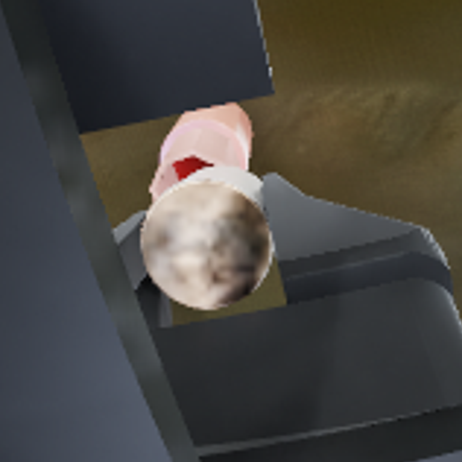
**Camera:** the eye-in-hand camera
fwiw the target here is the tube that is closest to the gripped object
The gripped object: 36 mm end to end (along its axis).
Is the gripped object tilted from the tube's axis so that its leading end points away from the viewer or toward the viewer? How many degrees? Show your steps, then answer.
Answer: If it were straight, the gripped object would be seen about 17° from end-on
It's seen about 10° from end-on
Its rear end leans 17 - 10 = 7° toward the viewer, so its leading end points away from the viewer
Answer: away, 7 degrees
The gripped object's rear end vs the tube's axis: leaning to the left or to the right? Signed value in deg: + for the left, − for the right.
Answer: 4
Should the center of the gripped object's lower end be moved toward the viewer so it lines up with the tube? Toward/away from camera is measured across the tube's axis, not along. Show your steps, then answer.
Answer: Leading end at (223, 219), tube at (192, 191)
Gap along the axis ≈ 6.9 mm
Pushed straight on, it lands at (225, 211)
Its miss has a component of 10.6 px away from the viewer
Scale that way ≈ 3.94 px/mm
Offset = 10.6 / 3.94 = 2.7 mm
Answer: yes
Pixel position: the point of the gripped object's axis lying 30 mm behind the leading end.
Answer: (208, 240)
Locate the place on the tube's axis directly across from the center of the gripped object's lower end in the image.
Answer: (189, 198)
